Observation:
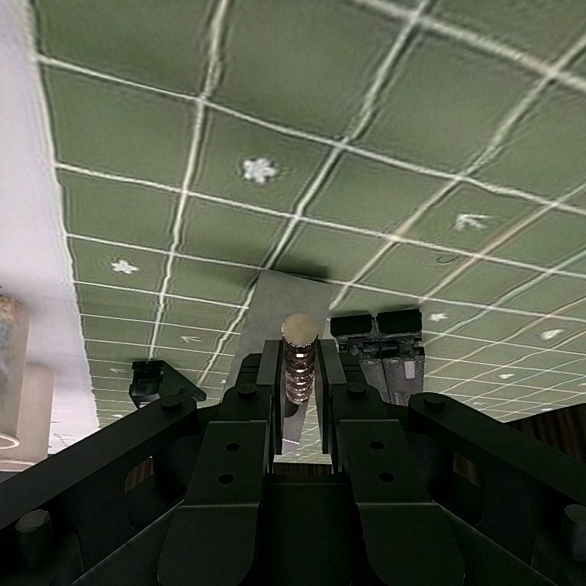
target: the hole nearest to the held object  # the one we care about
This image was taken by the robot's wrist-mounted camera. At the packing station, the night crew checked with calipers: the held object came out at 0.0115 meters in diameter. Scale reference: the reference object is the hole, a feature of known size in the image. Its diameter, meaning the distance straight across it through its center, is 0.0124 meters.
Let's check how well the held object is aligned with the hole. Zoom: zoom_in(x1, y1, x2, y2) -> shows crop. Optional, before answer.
zoom_in(240, 340, 340, 440)
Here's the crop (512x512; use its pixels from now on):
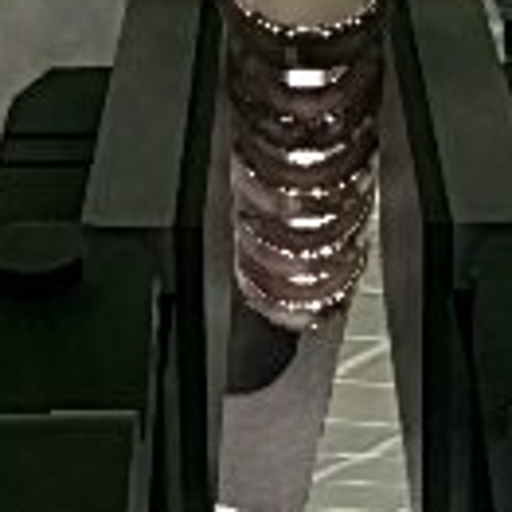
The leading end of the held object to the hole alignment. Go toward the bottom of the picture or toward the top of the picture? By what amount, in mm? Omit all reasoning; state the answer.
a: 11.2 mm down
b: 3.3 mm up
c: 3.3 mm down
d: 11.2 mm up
c
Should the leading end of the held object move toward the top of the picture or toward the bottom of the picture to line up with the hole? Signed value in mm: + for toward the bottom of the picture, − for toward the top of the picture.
+3.3
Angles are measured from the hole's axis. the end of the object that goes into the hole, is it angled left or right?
right
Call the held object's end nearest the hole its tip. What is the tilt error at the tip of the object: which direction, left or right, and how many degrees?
Right, 3°
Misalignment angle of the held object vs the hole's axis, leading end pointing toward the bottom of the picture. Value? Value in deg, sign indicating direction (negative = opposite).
+1
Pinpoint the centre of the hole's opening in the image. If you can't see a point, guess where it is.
(232, 327)
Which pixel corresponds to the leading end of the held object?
(300, 289)
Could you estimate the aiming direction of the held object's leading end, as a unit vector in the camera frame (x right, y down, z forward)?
[0.01, 0.47, 0.88]
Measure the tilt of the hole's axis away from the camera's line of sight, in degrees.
13 degrees
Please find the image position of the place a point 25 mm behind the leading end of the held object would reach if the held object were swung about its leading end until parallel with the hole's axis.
(321, 212)
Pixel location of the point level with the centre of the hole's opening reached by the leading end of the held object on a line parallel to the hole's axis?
(300, 292)
